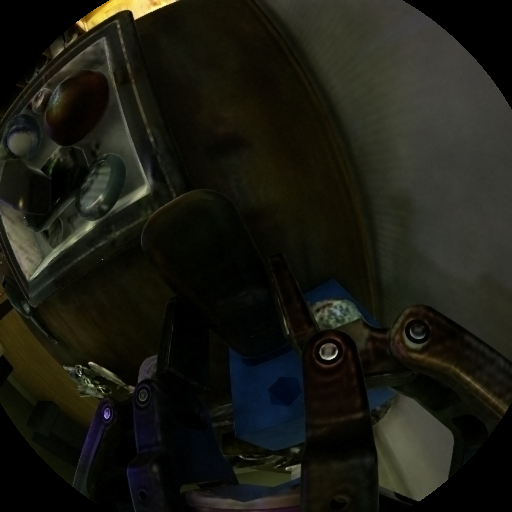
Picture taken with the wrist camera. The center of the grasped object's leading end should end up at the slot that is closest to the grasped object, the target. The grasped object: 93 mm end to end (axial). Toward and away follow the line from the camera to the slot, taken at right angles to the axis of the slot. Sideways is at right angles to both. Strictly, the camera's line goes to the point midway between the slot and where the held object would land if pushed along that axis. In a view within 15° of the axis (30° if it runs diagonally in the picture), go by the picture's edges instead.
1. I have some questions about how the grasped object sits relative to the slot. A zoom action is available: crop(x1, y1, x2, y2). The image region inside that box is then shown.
crop(120, 140, 360, 380)
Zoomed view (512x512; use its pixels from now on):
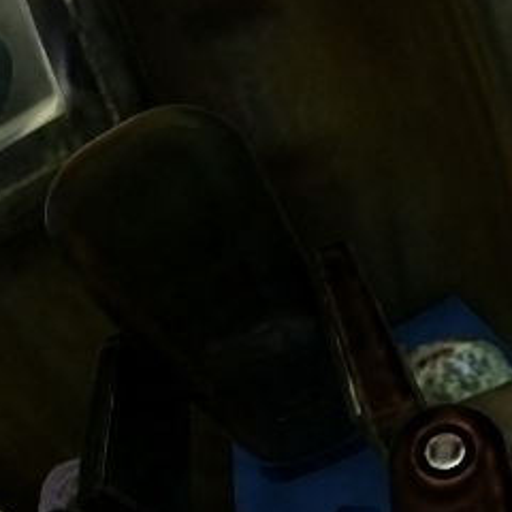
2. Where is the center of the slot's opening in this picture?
(323, 441)
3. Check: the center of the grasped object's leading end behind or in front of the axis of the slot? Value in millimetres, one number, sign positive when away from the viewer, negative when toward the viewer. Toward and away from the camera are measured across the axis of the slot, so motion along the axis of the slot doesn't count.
0.0
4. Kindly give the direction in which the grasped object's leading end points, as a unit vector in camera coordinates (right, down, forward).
[0.38, 0.73, 0.56]
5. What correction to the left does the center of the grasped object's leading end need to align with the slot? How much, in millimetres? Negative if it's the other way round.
0.0
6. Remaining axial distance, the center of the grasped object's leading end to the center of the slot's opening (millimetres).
0.9 mm
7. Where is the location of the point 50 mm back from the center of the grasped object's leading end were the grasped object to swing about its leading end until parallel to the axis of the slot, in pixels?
(225, 302)
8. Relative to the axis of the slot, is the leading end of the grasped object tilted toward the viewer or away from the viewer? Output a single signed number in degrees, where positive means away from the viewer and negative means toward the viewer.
12
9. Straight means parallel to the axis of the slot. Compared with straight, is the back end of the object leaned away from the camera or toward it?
Toward the camera
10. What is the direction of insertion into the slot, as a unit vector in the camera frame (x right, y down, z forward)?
[0.45, 0.81, 0.37]
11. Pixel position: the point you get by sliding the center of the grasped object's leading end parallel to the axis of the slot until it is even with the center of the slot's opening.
(323, 441)
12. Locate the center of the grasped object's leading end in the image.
(322, 440)
